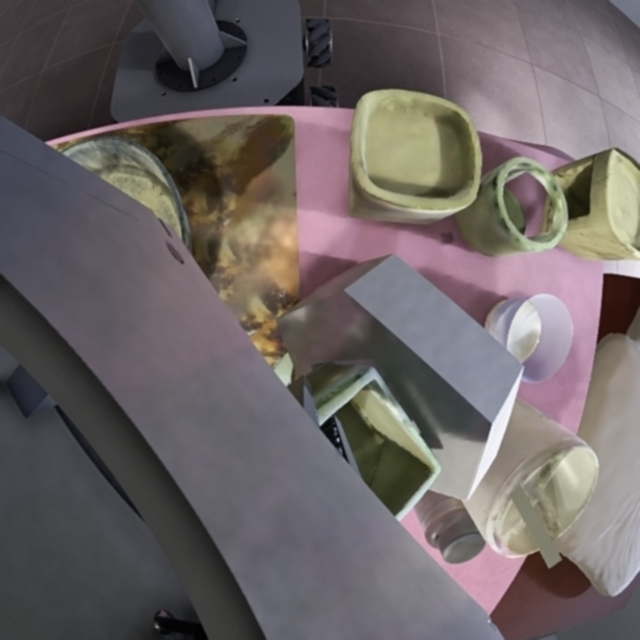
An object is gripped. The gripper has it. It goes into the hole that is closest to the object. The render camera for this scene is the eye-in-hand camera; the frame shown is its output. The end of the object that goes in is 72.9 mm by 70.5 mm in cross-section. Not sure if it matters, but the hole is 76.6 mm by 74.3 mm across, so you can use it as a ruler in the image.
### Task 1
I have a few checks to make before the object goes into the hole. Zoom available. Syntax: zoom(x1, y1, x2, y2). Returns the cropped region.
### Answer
zoom(240, 210, 530, 500)
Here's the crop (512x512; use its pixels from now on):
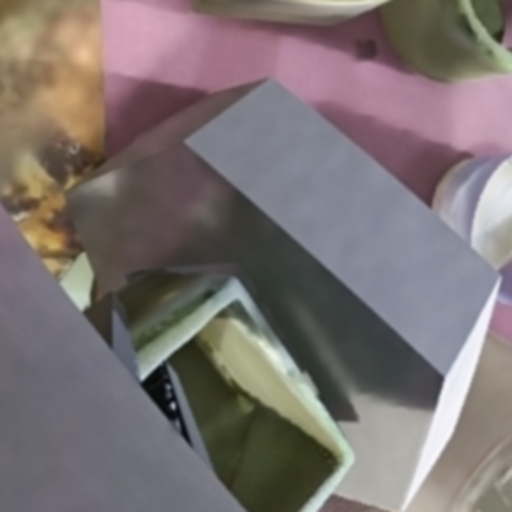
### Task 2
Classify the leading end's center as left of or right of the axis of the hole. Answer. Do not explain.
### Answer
Right
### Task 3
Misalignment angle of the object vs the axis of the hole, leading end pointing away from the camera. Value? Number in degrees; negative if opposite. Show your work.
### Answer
Leading end at [243, 357]
20 mm back along its center line: [195, 401]
If it were straight, that would be at [200, 402]
The difference has a component of 3.1 px away from the camera
At about 1.08 px/mm, that's 3.1 / 1.08 = 2.9 mm
Its back end leans asin(2.9 / 20) = 8° that way, so its leading end points towards the camera
Answer: -8
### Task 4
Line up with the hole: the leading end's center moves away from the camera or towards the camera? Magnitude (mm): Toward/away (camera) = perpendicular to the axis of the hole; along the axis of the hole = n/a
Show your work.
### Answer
Leading end at [243, 357], hole at [227, 356]
Gap along the axis ≈ 5.7 mm
Pushed straight in, it lands at [255, 345]
Its miss has a component of 26.9 px towards the camera
Scale that way ≈ 1.3 px/mm
Offset = 26.9 / 1.3 = 20.7 mm
Answer: Away, 20.7 mm
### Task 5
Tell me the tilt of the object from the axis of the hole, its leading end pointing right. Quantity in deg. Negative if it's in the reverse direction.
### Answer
3
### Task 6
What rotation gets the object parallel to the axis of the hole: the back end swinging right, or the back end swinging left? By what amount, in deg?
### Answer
Right, 3 degrees
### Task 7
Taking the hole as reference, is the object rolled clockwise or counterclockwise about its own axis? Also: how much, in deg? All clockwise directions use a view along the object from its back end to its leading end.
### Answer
Counterclockwise, 3 degrees
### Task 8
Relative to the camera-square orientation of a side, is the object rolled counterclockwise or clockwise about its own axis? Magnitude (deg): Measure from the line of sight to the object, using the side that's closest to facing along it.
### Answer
Clockwise, 27 degrees
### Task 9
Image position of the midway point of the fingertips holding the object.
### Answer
[102, 365]
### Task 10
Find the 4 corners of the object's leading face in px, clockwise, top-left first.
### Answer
[142, 266], [237, 271], [363, 461], [246, 410]
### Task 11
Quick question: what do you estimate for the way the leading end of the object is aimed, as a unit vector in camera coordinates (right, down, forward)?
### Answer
[0.75, -0.57, 0.33]
